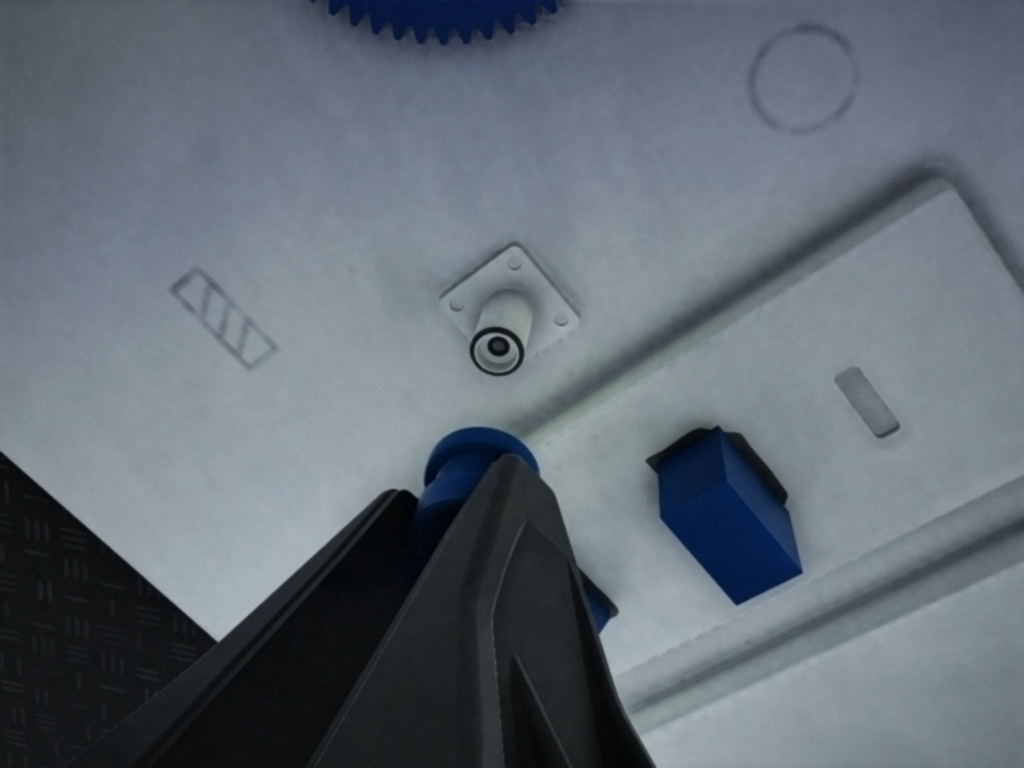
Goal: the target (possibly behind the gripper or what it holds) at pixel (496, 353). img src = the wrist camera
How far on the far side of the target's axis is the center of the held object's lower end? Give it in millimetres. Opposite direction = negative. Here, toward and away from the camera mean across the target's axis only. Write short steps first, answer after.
Leading end at (483, 473), target at (496, 353)
Gap along the axis ≈ 29.4 mm
Pushed straight on, it lands at (511, 366)
Its miss has a component of 8.5 px to the far side
Scale that way ≈ 5.73 px/mm
Offset = 8.5 / 5.73 = 1.5 mm
Answer: 1.5

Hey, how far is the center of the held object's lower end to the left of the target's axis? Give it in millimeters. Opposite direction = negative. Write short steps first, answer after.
Leading end at (483, 473), target at (496, 353)
Gap along the axis ≈ 29.4 mm
Pushed straight on, it lands at (511, 366)
Its miss has a component of 18.4 px right
Scale that way ≈ 6.52 px/mm
Offset = 18.4 / 6.52 = 2.8 mm
Answer: -2.8
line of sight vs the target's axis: 28°
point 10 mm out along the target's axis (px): (487, 384)
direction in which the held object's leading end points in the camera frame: [0.13, -0.49, 0.86]
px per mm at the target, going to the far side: 5.8
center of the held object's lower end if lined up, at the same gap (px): (465, 458)
